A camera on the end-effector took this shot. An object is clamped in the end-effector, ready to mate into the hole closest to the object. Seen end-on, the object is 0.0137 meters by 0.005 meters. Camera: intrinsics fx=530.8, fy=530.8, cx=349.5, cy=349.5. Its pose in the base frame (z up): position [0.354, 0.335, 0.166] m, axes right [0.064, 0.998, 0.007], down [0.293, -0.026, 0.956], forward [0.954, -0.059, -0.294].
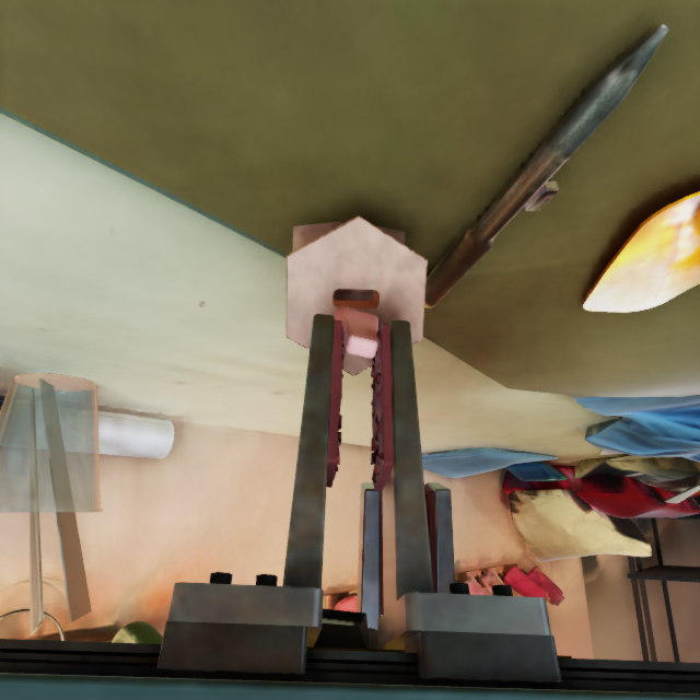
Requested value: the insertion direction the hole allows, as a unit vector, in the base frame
[0.86, -0.11, -0.49]
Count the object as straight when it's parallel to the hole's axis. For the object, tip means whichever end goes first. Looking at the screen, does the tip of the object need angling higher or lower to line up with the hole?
Lower
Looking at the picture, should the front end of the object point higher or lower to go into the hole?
lower
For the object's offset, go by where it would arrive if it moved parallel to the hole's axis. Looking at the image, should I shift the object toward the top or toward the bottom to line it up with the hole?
Shift it toward the top of the image.
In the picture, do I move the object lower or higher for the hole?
Move it higher in the picture.
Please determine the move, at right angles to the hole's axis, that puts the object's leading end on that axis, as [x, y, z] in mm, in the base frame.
[-2.8, 0.4, -4.9]
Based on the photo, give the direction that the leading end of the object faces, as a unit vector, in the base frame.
[0.83, -0.08, -0.56]
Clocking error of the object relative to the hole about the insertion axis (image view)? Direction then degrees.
CW 13 deg
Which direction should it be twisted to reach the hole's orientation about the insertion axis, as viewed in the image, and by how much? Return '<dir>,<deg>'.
counterclockwise,13
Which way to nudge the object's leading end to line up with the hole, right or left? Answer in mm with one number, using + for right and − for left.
+0.2
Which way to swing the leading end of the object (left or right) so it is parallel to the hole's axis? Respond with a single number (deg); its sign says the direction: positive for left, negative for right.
+1
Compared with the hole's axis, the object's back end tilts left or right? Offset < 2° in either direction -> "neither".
neither
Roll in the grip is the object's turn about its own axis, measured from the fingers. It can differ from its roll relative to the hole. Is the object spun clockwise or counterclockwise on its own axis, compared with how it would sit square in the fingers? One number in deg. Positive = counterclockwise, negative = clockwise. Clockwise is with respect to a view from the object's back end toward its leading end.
-9
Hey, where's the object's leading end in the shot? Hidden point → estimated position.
(356, 317)
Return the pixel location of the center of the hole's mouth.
(356, 298)
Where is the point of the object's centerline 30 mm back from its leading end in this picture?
(361, 343)
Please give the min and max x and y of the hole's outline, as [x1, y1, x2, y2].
[332, 288, 379, 308]
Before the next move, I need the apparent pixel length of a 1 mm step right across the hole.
3.1
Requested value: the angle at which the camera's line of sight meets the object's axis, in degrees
14°
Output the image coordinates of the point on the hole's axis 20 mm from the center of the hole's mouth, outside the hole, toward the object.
(361, 307)
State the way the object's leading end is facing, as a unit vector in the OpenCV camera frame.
[-0.03, -0.29, 0.96]
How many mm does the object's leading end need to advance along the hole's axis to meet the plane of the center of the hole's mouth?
Unclear when looking along the axis: about 0 to 12 mm. A look from the side would help.
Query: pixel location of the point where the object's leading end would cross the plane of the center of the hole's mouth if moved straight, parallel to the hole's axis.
(355, 316)
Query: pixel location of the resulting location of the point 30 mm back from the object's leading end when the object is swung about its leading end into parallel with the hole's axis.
(364, 335)
